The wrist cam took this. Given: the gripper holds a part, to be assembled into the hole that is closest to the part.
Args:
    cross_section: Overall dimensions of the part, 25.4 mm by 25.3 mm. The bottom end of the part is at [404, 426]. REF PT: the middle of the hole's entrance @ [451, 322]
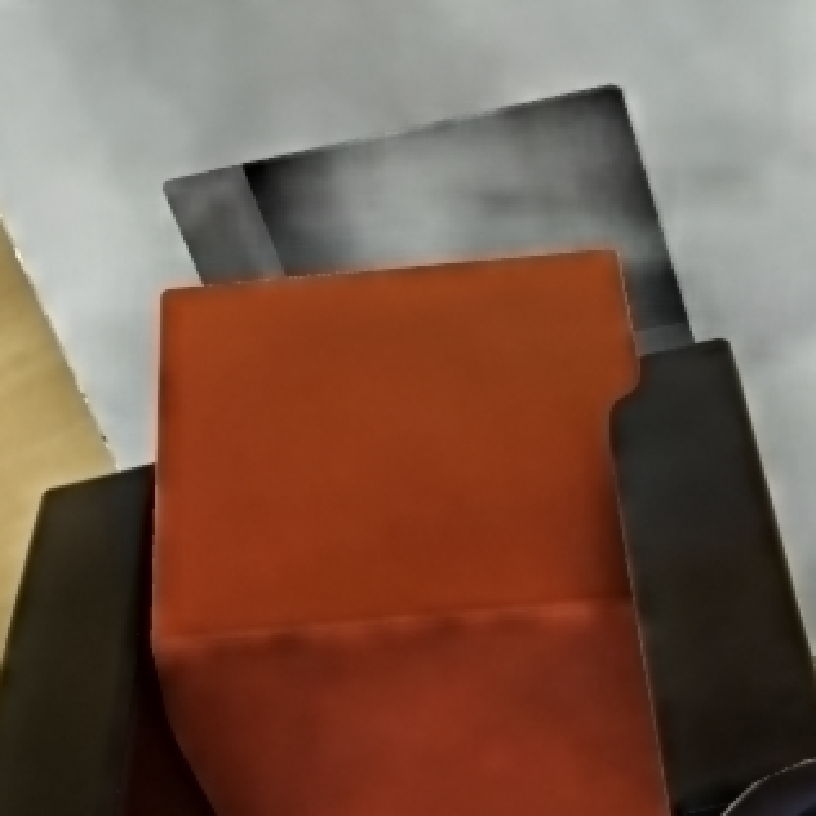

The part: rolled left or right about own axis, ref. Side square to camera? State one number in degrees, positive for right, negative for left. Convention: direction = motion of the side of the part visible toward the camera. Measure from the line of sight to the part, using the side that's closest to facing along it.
-1

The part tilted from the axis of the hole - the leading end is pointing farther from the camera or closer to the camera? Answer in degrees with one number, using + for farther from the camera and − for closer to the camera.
-6

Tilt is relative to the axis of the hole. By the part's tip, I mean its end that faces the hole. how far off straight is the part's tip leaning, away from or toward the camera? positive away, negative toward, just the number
-6°

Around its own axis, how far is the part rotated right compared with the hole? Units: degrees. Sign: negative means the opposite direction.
13

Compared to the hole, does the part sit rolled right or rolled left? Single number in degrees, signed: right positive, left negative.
13

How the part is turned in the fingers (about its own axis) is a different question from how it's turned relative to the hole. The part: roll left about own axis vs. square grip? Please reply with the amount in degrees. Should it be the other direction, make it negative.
-11

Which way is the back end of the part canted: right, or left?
It's canted right.
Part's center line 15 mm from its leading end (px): [420, 625]
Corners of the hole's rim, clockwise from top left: [159, 181], [619, 81], [728, 456], [306, 531]
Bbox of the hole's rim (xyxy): [159, 81, 728, 531]
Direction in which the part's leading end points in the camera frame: [-0.06, -0.65, 0.76]
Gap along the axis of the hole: 10.1 mm
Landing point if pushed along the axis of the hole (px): [417, 323]
